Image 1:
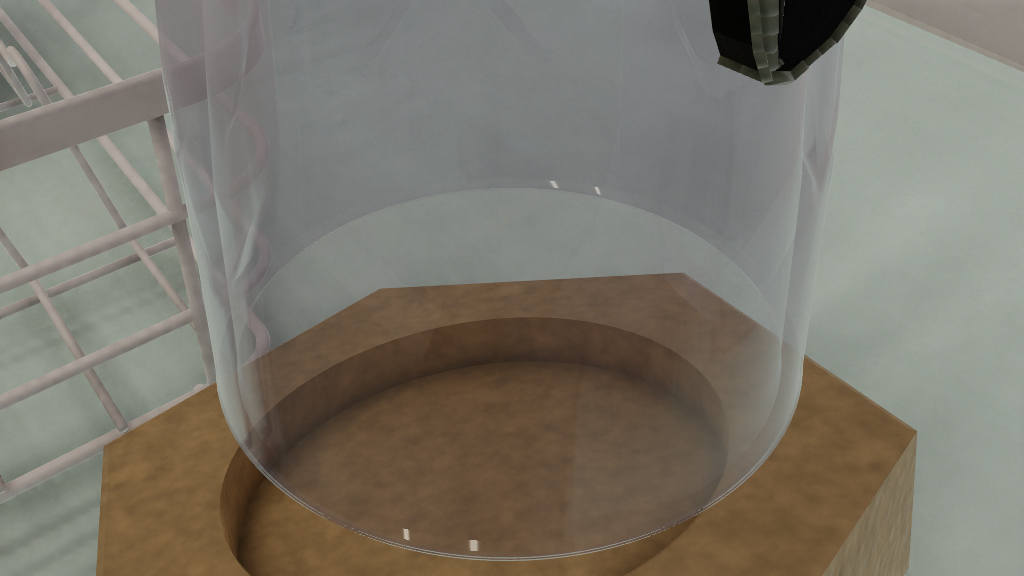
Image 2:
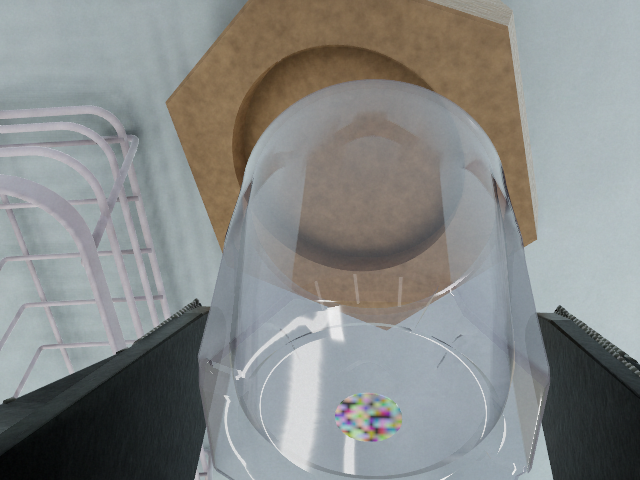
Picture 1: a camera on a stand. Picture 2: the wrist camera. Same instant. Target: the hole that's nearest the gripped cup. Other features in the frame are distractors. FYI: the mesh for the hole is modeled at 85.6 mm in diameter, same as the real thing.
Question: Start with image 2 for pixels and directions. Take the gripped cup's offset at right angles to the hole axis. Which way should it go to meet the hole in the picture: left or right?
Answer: Left

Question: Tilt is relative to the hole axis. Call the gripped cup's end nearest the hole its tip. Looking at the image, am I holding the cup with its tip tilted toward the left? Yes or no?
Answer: Yes

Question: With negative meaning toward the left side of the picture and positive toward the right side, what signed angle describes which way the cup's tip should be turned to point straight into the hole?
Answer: +13.2°

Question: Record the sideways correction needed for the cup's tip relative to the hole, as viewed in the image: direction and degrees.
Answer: Right, 13.2°
